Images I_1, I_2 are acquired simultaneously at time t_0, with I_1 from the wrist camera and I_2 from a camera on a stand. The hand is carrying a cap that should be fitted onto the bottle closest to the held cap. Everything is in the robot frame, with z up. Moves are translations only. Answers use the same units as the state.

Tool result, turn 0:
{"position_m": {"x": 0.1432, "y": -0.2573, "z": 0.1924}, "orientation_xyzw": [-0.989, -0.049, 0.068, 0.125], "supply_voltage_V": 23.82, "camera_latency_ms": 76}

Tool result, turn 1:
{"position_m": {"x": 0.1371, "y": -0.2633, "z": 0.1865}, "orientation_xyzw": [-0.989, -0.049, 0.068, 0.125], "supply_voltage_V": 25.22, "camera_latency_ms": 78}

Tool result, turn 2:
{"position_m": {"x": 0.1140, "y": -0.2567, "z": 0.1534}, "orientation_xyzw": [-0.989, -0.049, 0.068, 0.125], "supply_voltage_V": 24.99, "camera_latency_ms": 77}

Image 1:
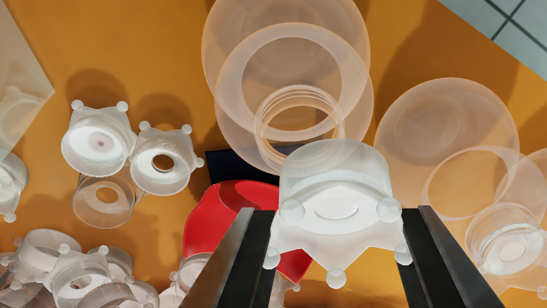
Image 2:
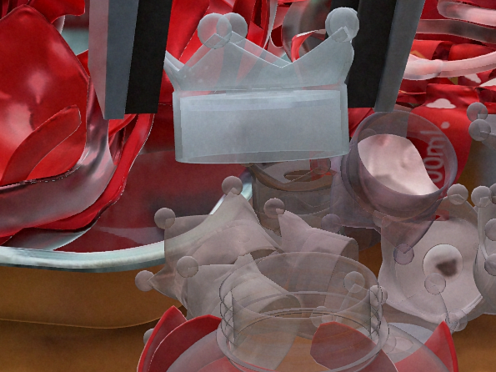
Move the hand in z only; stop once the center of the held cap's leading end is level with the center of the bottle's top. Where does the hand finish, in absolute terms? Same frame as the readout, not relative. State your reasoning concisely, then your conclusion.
Now at {"x": 0.1140, "y": -0.2567, "z": 0.1534}
Move by {"x": 0.0000, "y": 0.0000, "z": -0.0355}
x: 0.1140 + 0.0000 = 0.1140
y: -0.2567 + 0.0000 = -0.2567
z: 0.1534 - 0.0355 = 0.1179
So: {"x": 0.1140, "y": -0.2567, "z": 0.1179}

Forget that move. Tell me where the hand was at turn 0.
{"x": 0.1432, "y": -0.2573, "z": 0.1924}

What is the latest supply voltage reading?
24.99 V
